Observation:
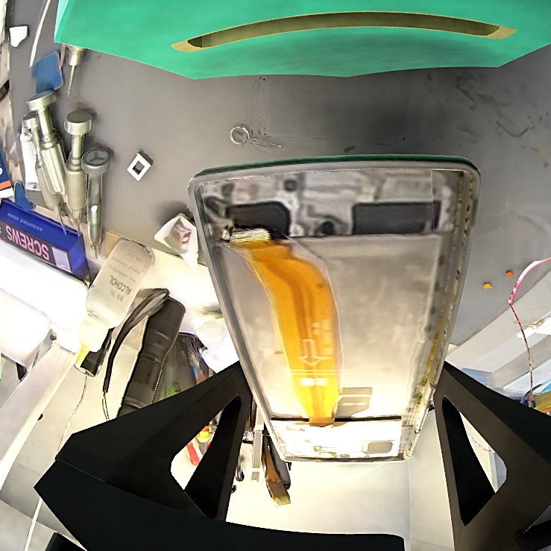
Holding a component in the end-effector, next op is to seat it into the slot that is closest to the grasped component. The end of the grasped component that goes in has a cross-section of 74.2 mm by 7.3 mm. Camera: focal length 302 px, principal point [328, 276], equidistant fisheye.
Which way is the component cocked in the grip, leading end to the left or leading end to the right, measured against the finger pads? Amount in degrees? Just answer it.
Left, 1°
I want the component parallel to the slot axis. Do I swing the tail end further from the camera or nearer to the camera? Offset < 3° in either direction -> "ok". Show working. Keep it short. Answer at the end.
Leading end at [329, 155]
50 mm back along its center line: [339, 319]
If it were straight, that would be at [338, 336]
The difference has a component of 15.1 px further from the camera
At about 1.83 px/mm, that's 15.1 / 1.83 = 8.3 mm
Its tail end leans asin(8.3 / 50) = 10° that way, so its leading end points nearer to the camera
Final answer: Nearer
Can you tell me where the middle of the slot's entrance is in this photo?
[342, 20]
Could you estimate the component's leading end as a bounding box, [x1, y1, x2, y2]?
[193, 152, 474, 171]
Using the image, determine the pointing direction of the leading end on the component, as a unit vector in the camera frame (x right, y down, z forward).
[-0.06, -0.83, -0.55]
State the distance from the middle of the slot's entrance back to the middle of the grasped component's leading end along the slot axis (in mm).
34.3 mm
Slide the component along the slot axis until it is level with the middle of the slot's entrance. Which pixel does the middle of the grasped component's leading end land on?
[322, 21]
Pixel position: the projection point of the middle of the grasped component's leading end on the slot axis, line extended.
[349, 154]
